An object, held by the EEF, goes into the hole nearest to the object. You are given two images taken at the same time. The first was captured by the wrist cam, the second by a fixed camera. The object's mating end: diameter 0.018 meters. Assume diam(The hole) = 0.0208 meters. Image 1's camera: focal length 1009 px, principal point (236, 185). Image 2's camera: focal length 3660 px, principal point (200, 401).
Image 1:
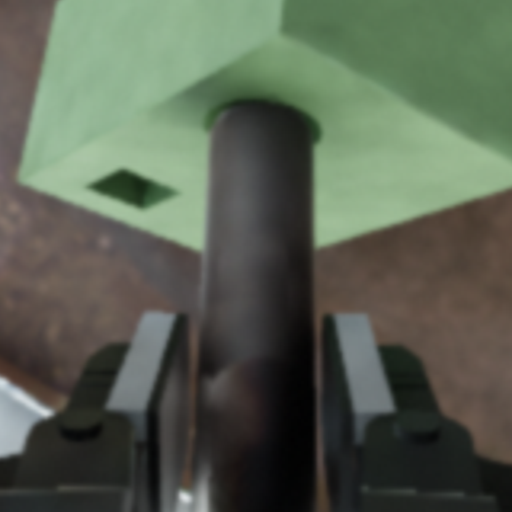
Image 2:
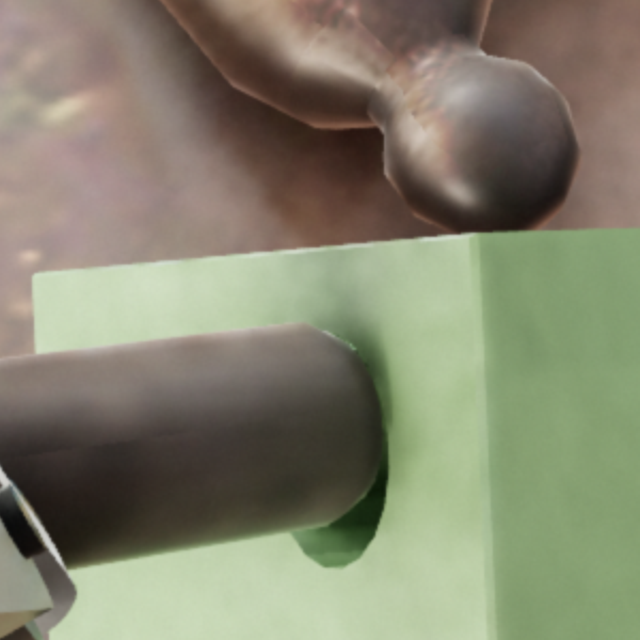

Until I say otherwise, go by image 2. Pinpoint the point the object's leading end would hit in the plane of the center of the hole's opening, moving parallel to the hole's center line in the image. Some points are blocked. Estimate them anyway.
(344, 419)
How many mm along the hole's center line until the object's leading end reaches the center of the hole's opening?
1 mm
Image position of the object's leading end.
(335, 420)
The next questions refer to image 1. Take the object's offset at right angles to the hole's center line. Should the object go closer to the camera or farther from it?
Farther
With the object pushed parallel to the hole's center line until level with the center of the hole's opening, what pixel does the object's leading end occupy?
(262, 118)
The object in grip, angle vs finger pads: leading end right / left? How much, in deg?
Right, 1 degree
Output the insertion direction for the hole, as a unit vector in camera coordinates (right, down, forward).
[0.11, -0.91, 0.41]
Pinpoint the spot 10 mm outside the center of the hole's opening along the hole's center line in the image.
(256, 180)
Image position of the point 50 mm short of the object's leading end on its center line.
(255, 417)
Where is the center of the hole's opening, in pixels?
(262, 129)
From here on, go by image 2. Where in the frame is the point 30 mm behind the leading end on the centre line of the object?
(32, 464)
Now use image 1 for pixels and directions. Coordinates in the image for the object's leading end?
(261, 122)
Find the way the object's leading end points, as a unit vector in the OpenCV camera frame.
[0.03, -0.92, 0.40]
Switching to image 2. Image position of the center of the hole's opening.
(327, 450)
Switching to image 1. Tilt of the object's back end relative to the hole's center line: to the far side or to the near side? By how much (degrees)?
Far side, 1 degree
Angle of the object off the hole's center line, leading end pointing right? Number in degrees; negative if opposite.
-5
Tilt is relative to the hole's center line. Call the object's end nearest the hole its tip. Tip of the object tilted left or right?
Left
